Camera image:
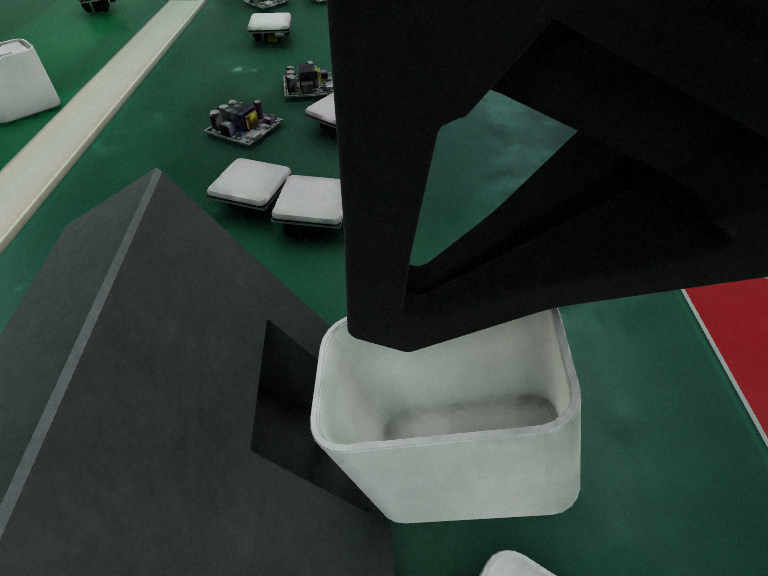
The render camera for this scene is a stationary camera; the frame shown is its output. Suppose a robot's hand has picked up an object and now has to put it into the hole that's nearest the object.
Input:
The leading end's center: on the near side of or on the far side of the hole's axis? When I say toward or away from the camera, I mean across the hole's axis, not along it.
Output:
Near side
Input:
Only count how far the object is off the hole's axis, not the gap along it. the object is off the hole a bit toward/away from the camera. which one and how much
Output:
toward, 3 mm
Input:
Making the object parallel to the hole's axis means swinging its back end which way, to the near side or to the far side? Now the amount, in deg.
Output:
Near side, 8 deg
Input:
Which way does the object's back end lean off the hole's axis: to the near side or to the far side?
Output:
Far side
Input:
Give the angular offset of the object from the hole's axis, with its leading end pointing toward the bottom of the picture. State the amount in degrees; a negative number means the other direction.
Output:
-12
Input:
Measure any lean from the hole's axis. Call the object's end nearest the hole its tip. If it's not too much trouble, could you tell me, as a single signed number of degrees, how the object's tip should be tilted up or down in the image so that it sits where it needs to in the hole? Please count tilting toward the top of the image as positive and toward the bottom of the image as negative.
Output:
-12°
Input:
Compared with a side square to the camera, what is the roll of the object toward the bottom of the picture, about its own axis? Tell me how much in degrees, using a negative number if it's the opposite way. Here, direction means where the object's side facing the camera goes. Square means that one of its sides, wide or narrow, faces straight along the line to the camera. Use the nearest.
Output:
-27
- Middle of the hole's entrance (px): (322, 420)
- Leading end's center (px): (351, 428)
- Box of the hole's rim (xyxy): [249, 318, 374, 516]
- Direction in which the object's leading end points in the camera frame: [-0.96, 0.17, 0.23]
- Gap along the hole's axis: 8 mm
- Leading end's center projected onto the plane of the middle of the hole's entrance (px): (321, 438)
